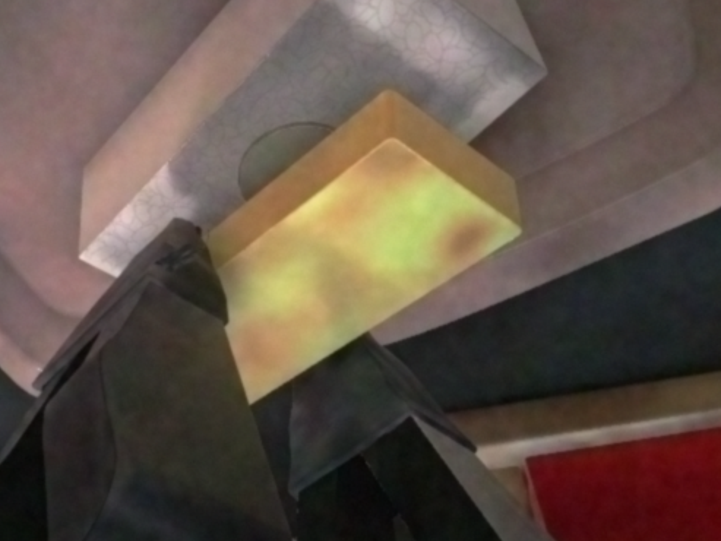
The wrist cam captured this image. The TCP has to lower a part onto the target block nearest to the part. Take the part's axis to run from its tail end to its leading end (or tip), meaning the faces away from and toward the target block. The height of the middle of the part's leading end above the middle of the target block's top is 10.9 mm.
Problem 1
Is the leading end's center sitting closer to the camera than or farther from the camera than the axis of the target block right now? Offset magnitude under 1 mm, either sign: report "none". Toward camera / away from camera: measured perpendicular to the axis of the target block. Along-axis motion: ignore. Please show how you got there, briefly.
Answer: Leading end at [266, 274], target block at [299, 177]
Gap along the axis ≈ 10.9 mm
Pushed straight on, it lands at [260, 226]
Its miss has a component of 42.6 px farther from the camera
Scale that way ≈ 4.89 px/mm
Offset = 42.6 / 4.89 = 8.7 mm
=> farther

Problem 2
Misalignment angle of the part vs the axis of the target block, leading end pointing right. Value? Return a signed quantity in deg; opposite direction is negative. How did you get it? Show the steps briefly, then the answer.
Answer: Leading end at [266, 274]
10 mm back along its center line: [263, 325]
If it were straight, that would be at [271, 322]
The difference has a component of 8.8 px left
At about 6.89 px/mm, that's 8.8 / 6.89 = 1.3 mm
Its tail end leans asin(1.3 / 10) = 7° that way, so its leading end points right
=> 7

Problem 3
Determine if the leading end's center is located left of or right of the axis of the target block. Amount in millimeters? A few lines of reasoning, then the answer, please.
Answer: Leading end at [266, 274], target block at [299, 177]
Gap along the axis ≈ 10.9 mm
Pushed straight on, it lands at [260, 226]
Its miss has a component of 45.1 px left
Scale that way ≈ 6.47 px/mm
Offset = 45.1 / 6.47 = 7.0 mm
=> 7.0 mm left

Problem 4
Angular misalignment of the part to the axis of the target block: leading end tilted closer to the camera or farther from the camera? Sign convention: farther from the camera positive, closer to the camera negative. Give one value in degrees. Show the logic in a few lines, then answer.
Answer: Leading end at [266, 274]
10 mm back along its center line: [263, 325]
If it were straight, that would be at [271, 322]
The difference has a component of 2.9 px farther from the camera
At about 4.7 px/mm, that's 2.9 / 4.7 = 0.6 mm
Its tail end leans asin(0.6 / 10) = 3° that way, so its leading end points closer to the camera
=> -3
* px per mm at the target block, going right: 6.6
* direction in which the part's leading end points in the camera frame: [0.09, -0.76, 0.64]
